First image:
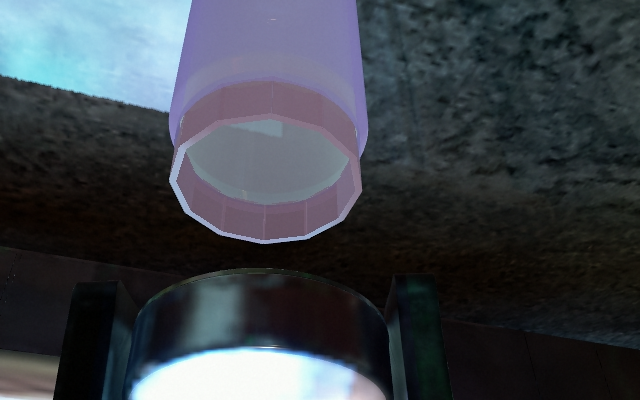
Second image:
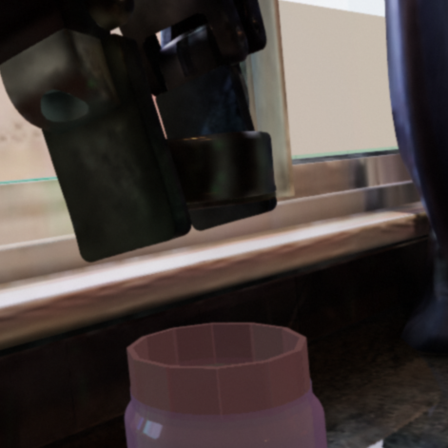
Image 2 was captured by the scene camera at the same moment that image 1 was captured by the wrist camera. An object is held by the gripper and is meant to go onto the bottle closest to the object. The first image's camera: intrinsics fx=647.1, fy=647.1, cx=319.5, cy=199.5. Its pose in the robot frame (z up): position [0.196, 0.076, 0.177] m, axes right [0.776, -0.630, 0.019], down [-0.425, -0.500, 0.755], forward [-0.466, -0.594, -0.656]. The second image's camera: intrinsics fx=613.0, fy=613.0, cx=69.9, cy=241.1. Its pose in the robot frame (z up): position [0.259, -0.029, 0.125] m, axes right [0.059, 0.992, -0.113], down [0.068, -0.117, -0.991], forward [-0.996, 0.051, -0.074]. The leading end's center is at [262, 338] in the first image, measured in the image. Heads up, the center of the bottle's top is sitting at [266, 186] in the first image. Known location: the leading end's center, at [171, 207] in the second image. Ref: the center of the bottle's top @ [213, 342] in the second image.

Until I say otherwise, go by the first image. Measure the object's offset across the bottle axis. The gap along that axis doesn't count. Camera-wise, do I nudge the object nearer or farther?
nearer
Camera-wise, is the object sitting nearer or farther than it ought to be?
farther
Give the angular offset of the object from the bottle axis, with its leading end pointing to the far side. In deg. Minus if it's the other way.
0
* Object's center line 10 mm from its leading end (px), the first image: [260, 391]
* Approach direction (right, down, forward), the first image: [-0.02, -0.75, 0.66]
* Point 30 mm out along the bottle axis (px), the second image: [200, 207]
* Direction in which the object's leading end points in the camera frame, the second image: [0.11, 0.99, 0.08]
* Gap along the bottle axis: 30.6 mm
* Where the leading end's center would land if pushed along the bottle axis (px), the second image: [185, 341]
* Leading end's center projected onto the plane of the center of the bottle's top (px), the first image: [268, 208]
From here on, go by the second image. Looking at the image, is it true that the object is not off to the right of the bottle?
Yes
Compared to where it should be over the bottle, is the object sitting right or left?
left
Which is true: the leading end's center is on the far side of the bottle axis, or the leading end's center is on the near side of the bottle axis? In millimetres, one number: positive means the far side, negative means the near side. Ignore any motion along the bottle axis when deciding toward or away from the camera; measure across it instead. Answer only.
+3.0
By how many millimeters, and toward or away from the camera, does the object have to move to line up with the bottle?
3.0 mm toward the camera.
